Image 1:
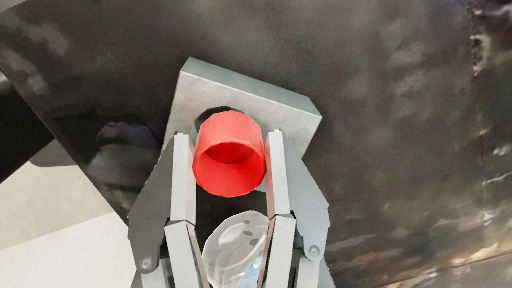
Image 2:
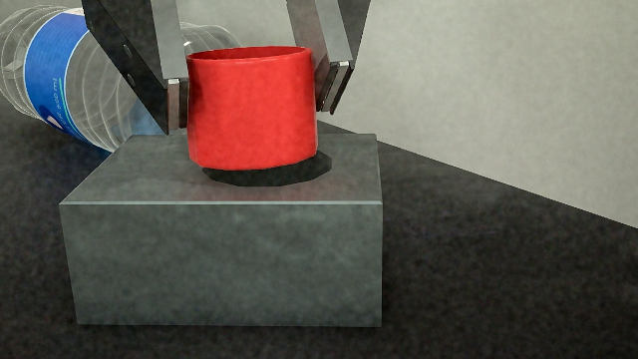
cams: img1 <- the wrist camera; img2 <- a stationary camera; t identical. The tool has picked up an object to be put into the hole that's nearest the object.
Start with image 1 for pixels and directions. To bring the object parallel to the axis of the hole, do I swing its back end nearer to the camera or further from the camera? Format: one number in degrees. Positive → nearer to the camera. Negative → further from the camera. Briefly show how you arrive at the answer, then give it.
If it were straight, the object would be seen about 28° from end-on
It's seen about 31° from end-on
Its back end leans 31 - 28 = 3° further from the camera, so its leading end points nearer to the camera
Answer: 3
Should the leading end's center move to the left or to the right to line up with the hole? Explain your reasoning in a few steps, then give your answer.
Leading end at (230, 138), hole at (223, 136)
Gap along the axis ≈ 3.2 mm
Pushed straight in, it lands at (230, 136)
Its miss has a component of 6.5 px to the right
Scale that way ≈ 1.77 px/mm
Offset = 6.5 / 1.77 = 3.7 mm
Answer: Left
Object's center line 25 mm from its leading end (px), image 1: (230, 165)
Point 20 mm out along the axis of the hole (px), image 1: (222, 154)
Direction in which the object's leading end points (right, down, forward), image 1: [-0.08, -0.54, 0.84]
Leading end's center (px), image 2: (254, 155)
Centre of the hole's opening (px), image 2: (268, 164)
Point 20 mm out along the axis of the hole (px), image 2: (264, 95)
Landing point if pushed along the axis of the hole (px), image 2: (255, 165)
